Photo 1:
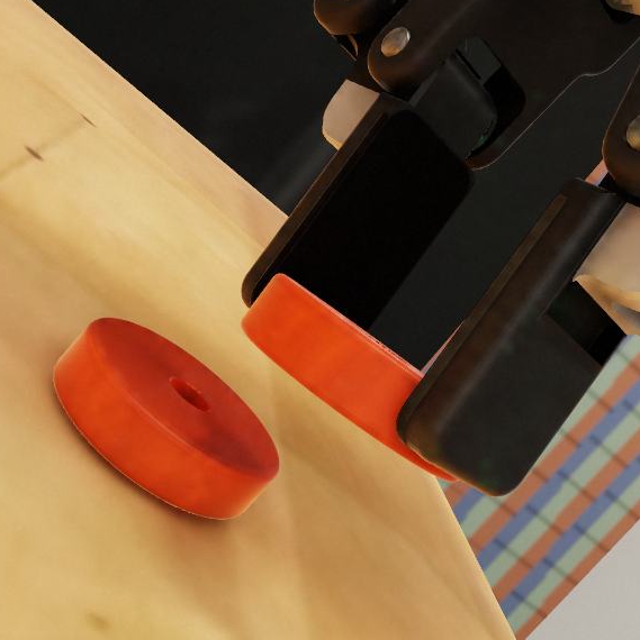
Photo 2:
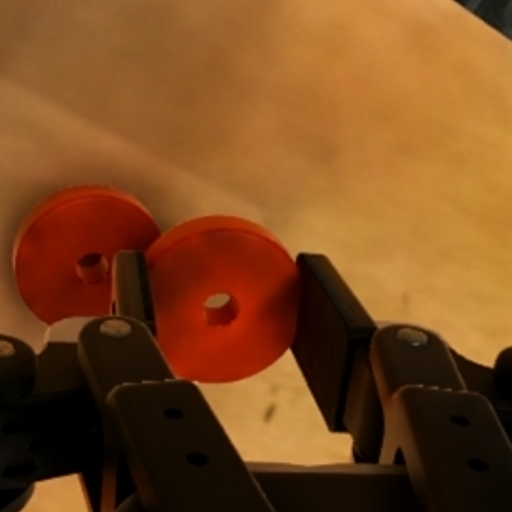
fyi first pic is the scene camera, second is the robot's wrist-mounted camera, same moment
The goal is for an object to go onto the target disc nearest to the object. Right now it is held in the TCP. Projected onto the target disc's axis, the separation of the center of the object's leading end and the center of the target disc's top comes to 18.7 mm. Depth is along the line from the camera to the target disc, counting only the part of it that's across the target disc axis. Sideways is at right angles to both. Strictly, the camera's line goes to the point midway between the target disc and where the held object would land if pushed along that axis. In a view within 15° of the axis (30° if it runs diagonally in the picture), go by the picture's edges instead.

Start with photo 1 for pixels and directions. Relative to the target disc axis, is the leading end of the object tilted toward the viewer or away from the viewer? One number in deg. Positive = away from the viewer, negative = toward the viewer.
-7
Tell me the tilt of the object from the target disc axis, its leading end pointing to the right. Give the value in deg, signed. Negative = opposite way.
5
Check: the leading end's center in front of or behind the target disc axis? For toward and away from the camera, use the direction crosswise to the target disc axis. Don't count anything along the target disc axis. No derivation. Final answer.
in front
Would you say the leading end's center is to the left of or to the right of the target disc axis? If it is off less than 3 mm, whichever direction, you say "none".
right
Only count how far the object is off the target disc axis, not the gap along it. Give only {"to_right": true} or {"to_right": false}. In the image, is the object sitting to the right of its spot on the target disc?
{"to_right": true}
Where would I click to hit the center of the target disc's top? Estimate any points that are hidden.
(191, 394)
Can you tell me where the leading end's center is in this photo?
(348, 403)
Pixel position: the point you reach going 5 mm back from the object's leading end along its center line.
(369, 374)
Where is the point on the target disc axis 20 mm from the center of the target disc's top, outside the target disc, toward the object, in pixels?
(274, 299)
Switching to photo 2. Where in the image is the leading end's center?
(214, 291)
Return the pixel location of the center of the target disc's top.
(92, 268)
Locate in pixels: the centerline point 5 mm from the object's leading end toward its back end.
(217, 301)
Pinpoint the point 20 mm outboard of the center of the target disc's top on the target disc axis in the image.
(106, 306)
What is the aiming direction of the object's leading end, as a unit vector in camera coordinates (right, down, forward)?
[-0.03, -0.36, 0.93]
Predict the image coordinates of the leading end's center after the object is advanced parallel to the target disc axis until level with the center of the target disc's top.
(191, 258)
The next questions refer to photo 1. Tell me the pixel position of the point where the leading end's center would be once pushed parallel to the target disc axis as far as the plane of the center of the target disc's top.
(259, 501)
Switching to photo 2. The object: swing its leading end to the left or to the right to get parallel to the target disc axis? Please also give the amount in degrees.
7° left
